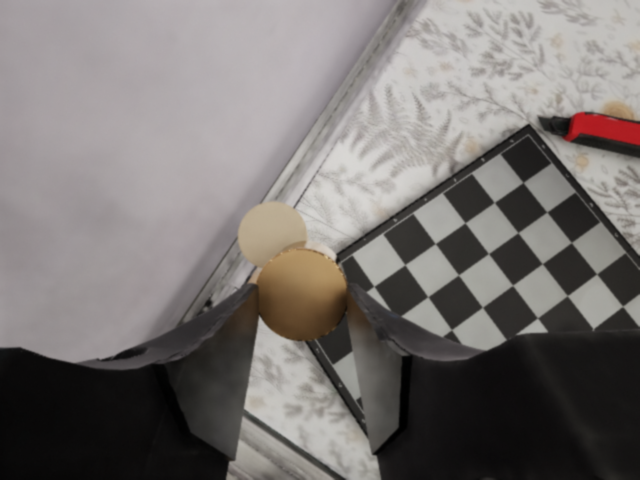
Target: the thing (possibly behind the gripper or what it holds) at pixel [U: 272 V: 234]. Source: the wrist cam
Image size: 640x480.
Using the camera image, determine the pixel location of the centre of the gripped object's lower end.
(306, 278)

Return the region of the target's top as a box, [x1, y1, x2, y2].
[237, 201, 306, 269]

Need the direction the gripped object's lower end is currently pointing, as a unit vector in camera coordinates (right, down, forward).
[0.02, -0.09, 1.00]

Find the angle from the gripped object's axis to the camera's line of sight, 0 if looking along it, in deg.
13

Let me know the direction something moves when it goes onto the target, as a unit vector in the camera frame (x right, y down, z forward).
[0.00, 0.15, 0.99]

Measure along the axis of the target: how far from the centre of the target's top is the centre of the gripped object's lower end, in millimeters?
Unclear when looking along the axis: about 8 to 28 mm. A look from the side would settle it.

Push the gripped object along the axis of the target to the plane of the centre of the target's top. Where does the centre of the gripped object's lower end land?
(307, 279)

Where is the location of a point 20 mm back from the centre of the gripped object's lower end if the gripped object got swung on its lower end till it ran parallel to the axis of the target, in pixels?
(305, 277)

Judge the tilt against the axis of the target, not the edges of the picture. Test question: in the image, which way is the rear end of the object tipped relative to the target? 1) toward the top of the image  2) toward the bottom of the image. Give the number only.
2

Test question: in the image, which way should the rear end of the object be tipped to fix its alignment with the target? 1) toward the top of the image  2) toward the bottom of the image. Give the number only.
1

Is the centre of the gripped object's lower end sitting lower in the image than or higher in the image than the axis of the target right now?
Lower
